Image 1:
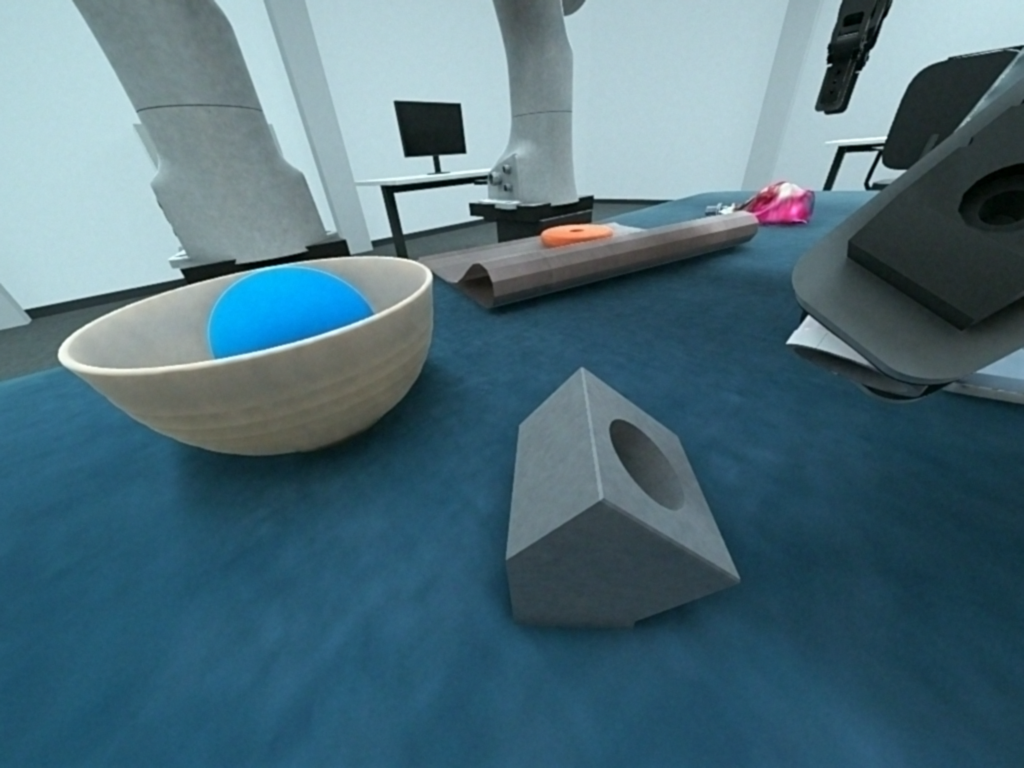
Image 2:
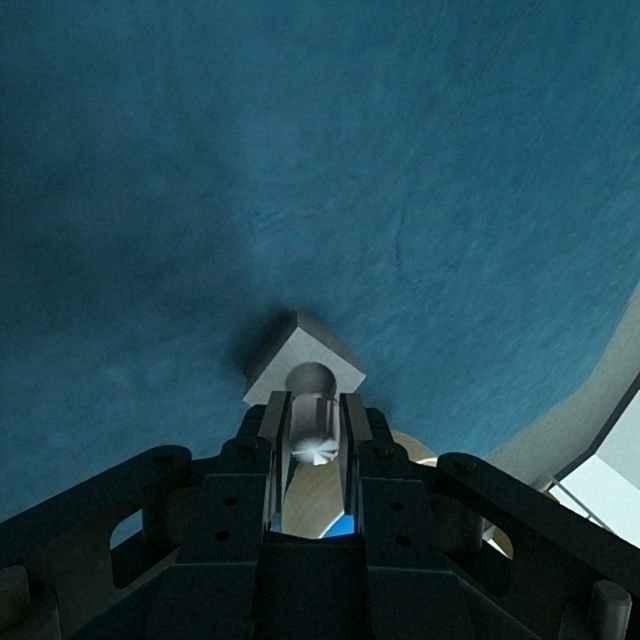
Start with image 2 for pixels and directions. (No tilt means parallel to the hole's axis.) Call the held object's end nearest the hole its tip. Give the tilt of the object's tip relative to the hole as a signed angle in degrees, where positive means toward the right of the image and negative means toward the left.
+6.2°

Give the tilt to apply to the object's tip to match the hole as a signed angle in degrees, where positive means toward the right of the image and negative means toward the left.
-6.2°

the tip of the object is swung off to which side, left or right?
right

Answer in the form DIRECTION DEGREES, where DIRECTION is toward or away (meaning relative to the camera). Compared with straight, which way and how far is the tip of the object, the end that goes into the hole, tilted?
toward 21.7

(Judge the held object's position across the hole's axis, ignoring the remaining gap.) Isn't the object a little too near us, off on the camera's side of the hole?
Yes

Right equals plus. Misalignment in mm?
1 mm

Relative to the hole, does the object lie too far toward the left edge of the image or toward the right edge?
It lies too far toward the right edge.

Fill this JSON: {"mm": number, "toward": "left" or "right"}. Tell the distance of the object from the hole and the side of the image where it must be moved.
{"mm": 1, "toward": "left"}
